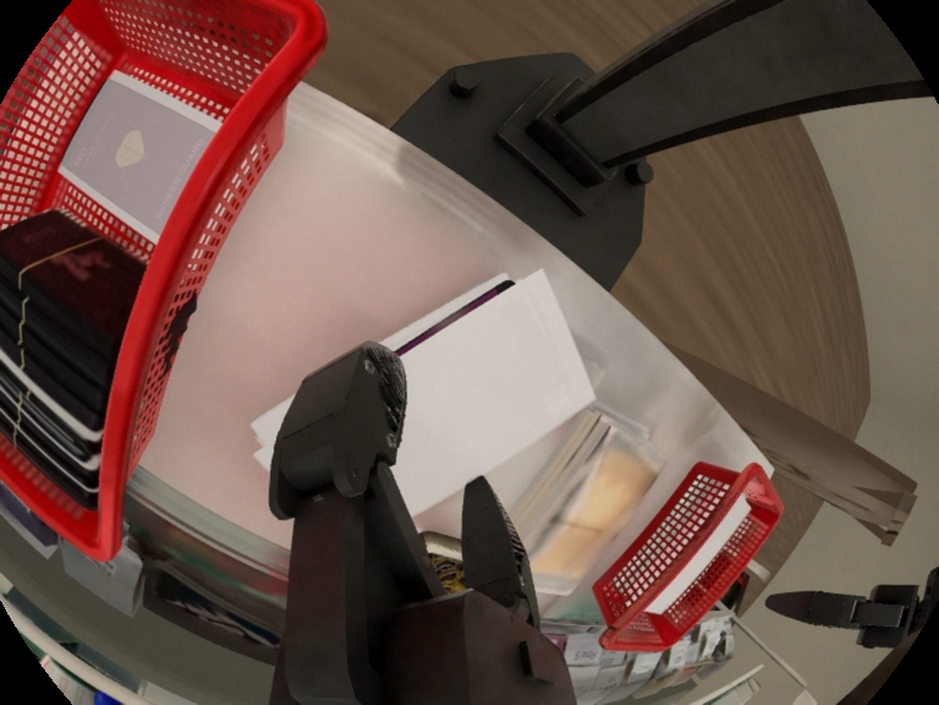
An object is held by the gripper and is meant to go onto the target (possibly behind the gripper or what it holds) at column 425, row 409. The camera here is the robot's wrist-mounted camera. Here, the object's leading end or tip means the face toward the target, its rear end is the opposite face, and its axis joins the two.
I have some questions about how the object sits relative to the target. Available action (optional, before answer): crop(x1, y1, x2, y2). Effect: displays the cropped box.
crop(160, 130, 720, 690)
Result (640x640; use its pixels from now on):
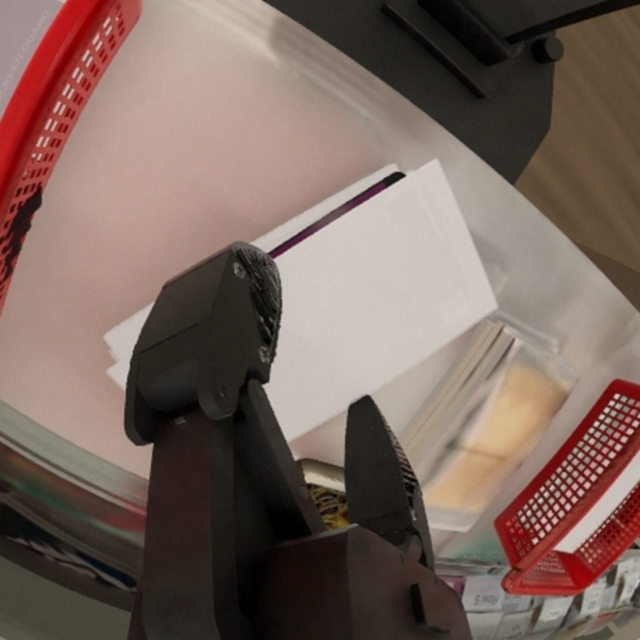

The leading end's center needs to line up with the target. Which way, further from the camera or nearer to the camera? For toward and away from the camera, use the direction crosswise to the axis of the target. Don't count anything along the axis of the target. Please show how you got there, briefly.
Leading end at (314, 341), target at (303, 319)
Gap along the axis ≈ 18.0 mm
Pushed straight on, it lands at (308, 327)
Its miss has a component of 9.0 px further from the camera
Scale that way ≈ 1.86 px/mm
Offset = 9.0 / 1.86 = 4.8 mm
So: nearer

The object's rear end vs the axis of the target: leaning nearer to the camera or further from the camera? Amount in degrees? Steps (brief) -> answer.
Leading end at (314, 341)
10 mm back along its center line: (318, 353)
If it were straight, that would be at (317, 351)
The difference has a component of 2.4 px further from the camera
At about 2.03 px/mm, that's 2.4 / 2.03 = 1.2 mm
Its rear end leans asin(1.2 / 10) = 7° that way, so its leading end points nearer to the camera
So: further, 7 degrees

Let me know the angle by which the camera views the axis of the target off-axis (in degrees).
23 degrees

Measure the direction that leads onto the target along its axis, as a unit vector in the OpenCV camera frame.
[-0.25, -0.22, 0.94]

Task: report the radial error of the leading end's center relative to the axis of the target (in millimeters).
4.9 mm
